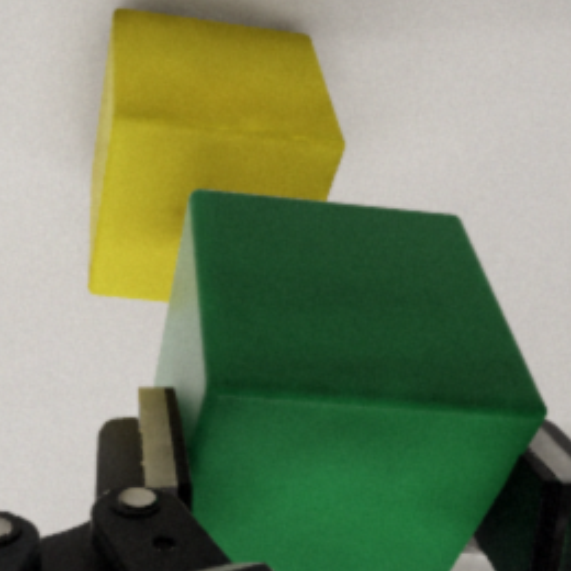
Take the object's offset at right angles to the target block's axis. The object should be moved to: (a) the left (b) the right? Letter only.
a
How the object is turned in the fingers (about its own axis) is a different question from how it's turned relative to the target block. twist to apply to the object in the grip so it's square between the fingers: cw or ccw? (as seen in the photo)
ccw
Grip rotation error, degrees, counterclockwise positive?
-7°
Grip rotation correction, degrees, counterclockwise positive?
+7°
